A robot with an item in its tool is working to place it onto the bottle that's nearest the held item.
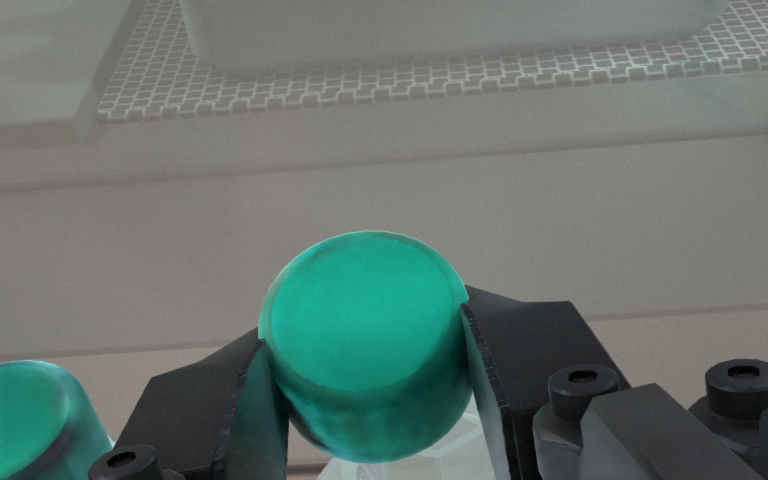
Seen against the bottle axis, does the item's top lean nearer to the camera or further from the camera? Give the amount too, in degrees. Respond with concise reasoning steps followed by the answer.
Bottom at (377, 371)
10 mm back along its center line: (368, 337)
If it were straight, that would be at (370, 326)
The difference has a component of 10.2 px nearer to the camera
At about 4.84 px/mm, that's 10.2 / 4.84 = 2.1 mm
Its top leans asin(2.1 / 10) = 12° that way, so its bottom points further from the camera
So: nearer, 12°
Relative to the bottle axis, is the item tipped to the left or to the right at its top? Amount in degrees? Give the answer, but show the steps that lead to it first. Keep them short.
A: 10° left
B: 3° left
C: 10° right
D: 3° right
Bottom at (377, 371)
10 mm back along its center line: (368, 337)
If it were straight, that would be at (370, 326)
The difference has a component of 3.4 px to the left
At about 6.76 px/mm, that's 3.4 / 6.76 = 0.5 mm
Its top leans asin(0.5 / 10) = 3° that way, so its bottom points to the right
So: B
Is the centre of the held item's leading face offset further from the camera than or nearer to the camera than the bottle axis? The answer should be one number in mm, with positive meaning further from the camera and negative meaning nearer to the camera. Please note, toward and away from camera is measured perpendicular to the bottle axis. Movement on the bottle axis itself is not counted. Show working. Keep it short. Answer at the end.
Bottom at (377, 371), bottle at (424, 395)
Gap along the axis ≈ 10.0 mm
Pushed straight on, it lands at (383, 412)
Its miss has a component of 12.2 px nearer to the camera
Scale that way ≈ 4.76 px/mm
Offset = 12.2 / 4.76 = 2.6 mm
So: -2.6
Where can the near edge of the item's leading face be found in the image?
(387, 463)
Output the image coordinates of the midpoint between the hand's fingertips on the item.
(369, 317)
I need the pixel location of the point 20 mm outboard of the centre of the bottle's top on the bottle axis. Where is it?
(415, 308)
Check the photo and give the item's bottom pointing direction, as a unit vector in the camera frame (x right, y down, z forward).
[0.12, 0.61, 0.78]
